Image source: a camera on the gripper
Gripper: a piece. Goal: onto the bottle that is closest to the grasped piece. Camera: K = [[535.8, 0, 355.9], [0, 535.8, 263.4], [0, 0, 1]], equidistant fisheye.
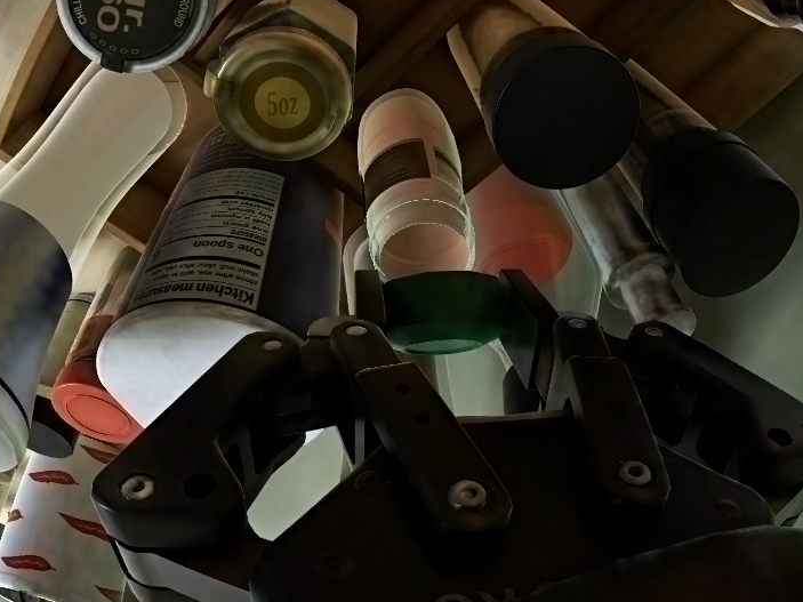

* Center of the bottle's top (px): (424, 260)
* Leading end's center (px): (438, 291)
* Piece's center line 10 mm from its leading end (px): (440, 323)
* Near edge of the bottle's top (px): (418, 219)
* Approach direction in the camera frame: [0.00, -0.65, 0.76]
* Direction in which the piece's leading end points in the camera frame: [-0.03, -0.94, 0.34]
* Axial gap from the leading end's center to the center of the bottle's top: 19.3 mm
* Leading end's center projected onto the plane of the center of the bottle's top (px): (431, 252)

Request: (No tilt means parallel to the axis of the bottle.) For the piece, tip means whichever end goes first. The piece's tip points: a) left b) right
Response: b

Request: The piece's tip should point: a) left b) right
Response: a

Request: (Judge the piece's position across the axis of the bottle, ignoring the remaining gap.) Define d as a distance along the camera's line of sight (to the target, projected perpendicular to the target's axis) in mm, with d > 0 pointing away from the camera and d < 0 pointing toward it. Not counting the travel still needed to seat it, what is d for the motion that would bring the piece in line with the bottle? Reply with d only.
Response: 3.4

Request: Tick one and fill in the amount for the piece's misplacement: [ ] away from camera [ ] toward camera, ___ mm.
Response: Toward camera, 3.4 mm

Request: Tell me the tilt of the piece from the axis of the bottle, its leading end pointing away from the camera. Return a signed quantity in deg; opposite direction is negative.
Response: -29.8
